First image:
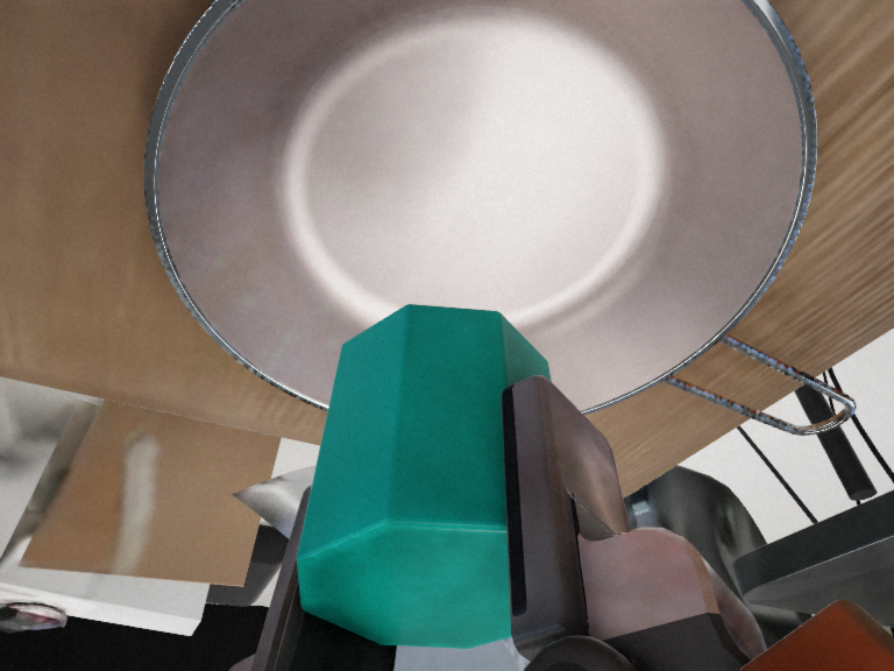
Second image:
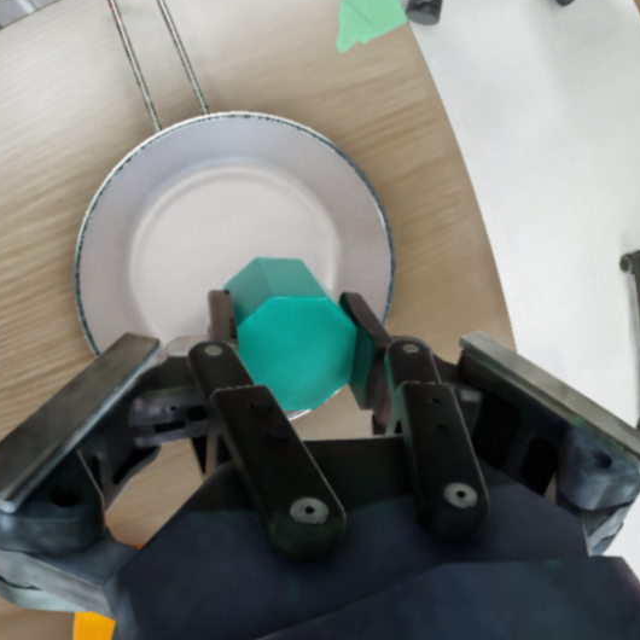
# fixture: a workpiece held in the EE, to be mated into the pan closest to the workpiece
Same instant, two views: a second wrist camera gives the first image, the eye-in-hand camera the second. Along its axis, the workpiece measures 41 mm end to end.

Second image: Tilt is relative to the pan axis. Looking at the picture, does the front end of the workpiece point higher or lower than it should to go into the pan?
higher

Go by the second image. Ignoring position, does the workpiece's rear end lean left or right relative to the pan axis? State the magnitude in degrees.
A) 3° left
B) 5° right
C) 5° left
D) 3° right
A

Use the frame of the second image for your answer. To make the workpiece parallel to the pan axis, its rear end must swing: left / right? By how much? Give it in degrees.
right, 3°

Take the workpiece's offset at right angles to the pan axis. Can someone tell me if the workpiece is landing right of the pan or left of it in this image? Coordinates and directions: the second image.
It's landing right of it.

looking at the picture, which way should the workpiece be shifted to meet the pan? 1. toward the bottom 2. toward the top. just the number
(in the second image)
2
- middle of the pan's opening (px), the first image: (476,269)
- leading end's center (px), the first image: (441,381)
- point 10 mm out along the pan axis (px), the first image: (480,301)
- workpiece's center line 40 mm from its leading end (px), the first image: (437,591)
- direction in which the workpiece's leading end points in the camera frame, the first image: [0.01, -0.66, 0.75]
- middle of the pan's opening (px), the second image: (241,281)
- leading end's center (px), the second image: (274,306)
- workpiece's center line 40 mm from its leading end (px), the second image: (294,355)
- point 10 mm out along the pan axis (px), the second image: (244,286)
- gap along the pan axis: 28.9 mm
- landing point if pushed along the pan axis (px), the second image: (260,289)
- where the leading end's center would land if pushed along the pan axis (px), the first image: (438,277)

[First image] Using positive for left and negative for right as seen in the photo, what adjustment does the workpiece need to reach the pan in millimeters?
-8.6 mm

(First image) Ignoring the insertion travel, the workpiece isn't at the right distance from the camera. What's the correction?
Bring it closer to the camera.

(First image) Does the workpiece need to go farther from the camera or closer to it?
Closer to the camera, by 1.8 mm.
